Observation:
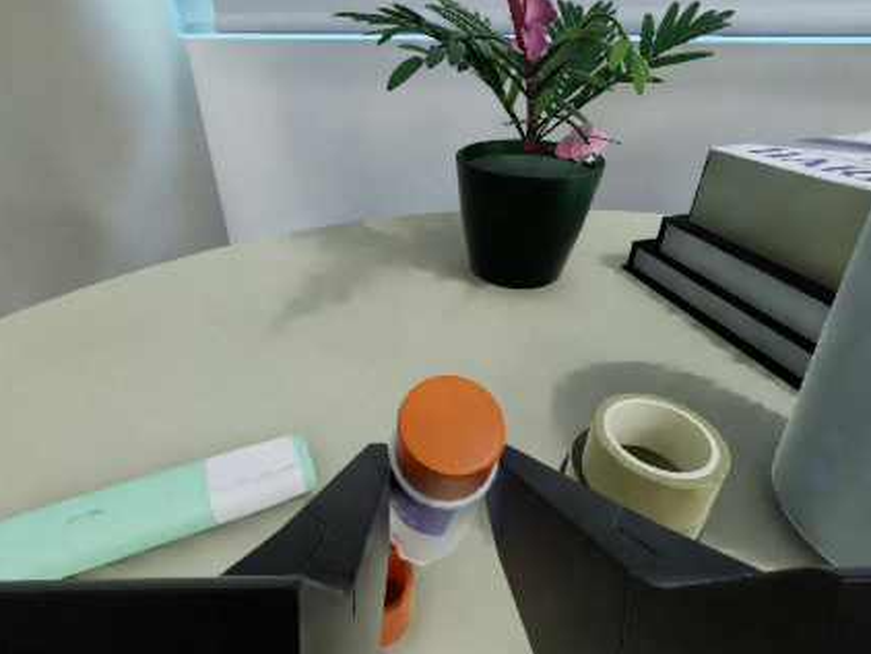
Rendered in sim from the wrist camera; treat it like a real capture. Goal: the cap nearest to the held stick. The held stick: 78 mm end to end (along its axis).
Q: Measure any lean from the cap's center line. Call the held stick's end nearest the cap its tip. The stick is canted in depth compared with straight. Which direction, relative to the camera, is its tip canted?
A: Away from the camera
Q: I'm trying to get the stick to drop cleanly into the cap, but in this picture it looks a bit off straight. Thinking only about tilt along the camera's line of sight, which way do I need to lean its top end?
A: Away from the camera
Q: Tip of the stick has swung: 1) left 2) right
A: 1
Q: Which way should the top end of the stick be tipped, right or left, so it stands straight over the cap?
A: It should be tipped left.
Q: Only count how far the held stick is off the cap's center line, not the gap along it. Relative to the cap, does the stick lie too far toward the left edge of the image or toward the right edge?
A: It lies too far toward the right edge.
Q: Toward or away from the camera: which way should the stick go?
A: Toward the camera
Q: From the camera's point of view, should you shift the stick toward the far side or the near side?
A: The near side
